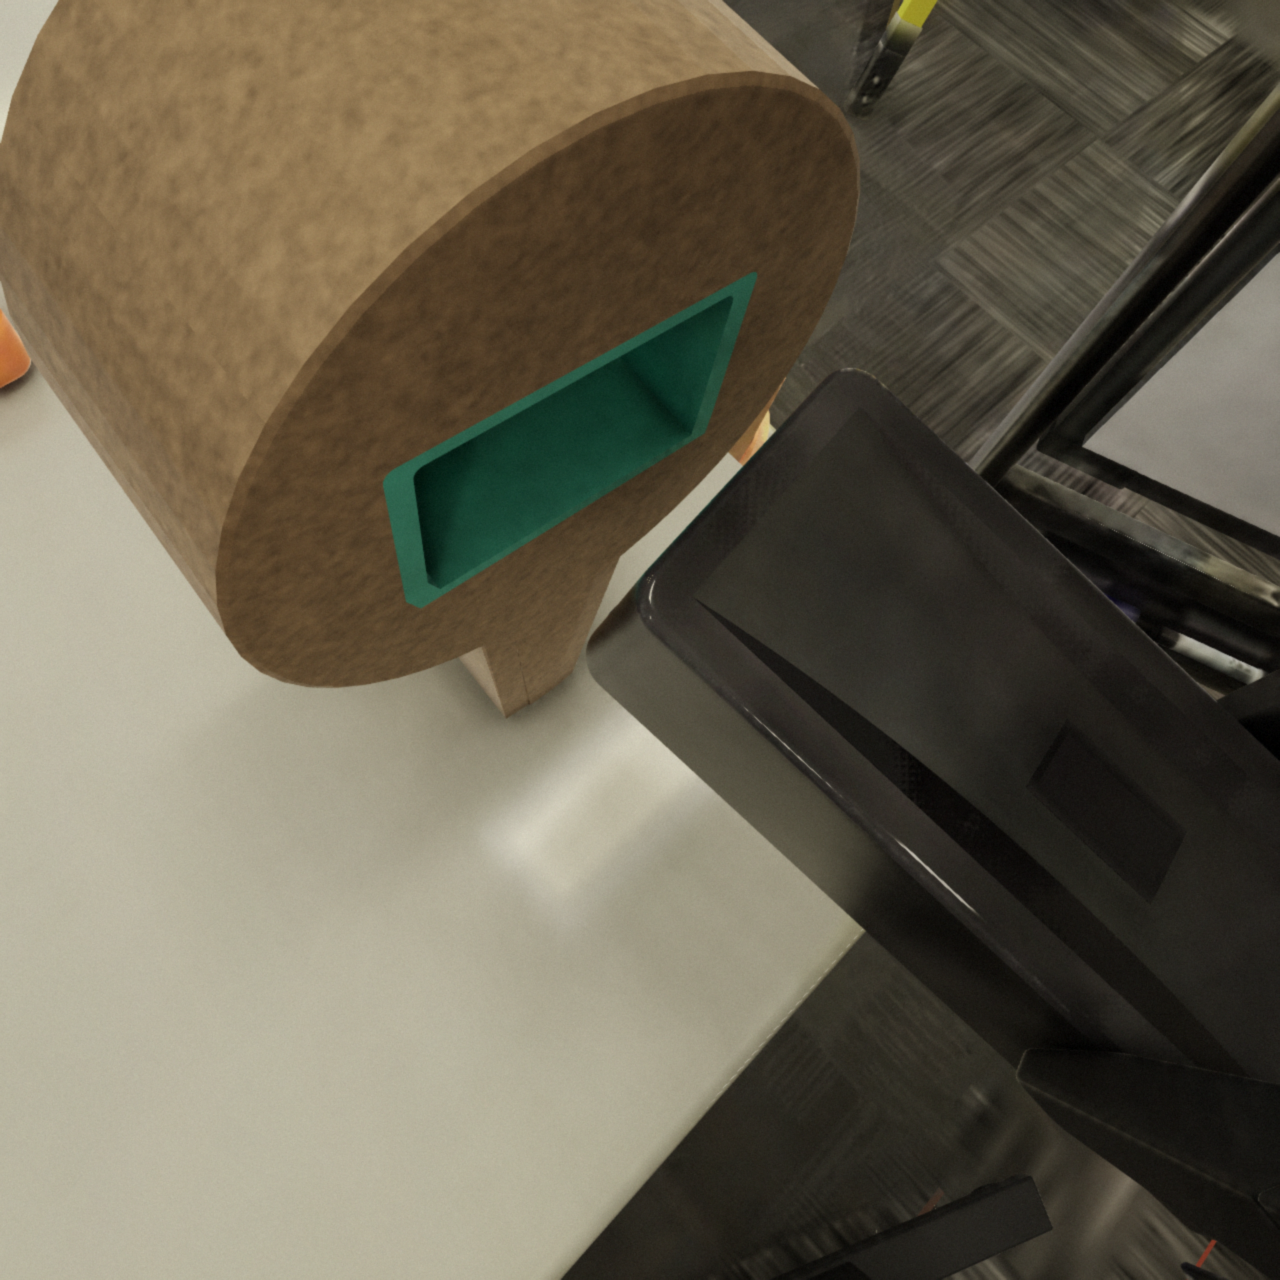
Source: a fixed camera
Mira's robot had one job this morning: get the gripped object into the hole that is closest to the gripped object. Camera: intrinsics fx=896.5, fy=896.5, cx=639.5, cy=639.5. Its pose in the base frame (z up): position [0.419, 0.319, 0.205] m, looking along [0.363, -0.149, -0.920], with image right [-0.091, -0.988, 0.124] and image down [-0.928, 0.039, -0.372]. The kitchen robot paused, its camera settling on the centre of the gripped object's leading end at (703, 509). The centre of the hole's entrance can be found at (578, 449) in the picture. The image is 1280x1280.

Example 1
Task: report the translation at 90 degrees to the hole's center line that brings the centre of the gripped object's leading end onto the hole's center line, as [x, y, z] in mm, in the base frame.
[-4.8, 7.1, 0.8]
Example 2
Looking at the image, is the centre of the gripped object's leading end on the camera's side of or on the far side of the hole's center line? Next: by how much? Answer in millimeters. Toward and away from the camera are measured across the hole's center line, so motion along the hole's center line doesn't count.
far side, 4.5 mm
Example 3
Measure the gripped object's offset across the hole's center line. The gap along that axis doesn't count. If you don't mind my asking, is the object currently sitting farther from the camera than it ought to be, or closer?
farther
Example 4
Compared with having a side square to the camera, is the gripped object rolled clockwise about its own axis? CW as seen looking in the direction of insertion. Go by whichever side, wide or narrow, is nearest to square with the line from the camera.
yes
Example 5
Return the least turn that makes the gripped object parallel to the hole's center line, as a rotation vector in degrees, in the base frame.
[-6, 9, -12]
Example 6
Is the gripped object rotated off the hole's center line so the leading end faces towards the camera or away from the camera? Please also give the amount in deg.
towards, 15°
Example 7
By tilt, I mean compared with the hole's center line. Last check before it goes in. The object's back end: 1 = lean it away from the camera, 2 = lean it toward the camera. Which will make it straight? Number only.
2
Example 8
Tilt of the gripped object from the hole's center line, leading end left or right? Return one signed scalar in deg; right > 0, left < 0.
-6
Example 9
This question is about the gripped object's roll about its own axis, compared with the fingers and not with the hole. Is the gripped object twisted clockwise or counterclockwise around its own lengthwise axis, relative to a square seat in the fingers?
counterclockwise
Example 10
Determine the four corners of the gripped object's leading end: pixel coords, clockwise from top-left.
(846, 352), (753, 458), (571, 653), (629, 584)
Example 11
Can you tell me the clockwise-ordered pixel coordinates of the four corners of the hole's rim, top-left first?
(411, 471), (739, 289), (691, 434), (429, 595)
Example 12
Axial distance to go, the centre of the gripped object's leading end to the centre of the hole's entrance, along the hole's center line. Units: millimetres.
16.7 mm
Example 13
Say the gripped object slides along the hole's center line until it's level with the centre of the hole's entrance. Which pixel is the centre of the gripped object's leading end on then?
(626, 423)
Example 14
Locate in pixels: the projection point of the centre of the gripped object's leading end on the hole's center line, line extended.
(656, 538)
